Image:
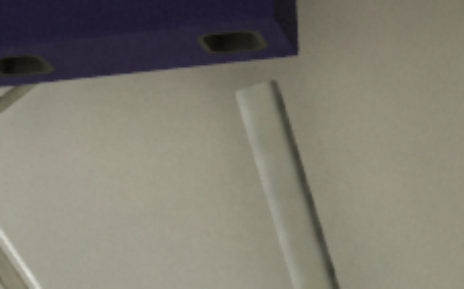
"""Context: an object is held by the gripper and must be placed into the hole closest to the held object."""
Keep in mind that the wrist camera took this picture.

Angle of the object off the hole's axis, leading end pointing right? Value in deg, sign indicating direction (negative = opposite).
-14
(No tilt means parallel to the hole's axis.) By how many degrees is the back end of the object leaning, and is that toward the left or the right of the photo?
14°, toward the right.
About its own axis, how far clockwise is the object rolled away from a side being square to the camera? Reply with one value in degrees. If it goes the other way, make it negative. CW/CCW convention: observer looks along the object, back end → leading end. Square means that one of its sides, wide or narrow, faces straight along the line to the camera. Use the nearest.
-5
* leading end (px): [257, 89]
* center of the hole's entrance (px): [232, 42]
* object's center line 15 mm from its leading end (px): [295, 216]
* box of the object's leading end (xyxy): [233, 78, 280, 99]
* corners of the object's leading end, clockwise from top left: [233, 92], [274, 78], [280, 86], [240, 99]
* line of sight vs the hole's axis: 71 degrees
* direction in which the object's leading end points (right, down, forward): [-0.28, -0.93, 0.25]
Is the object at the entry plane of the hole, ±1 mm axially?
no
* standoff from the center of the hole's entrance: 5.1 mm
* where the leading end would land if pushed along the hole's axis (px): [255, 46]
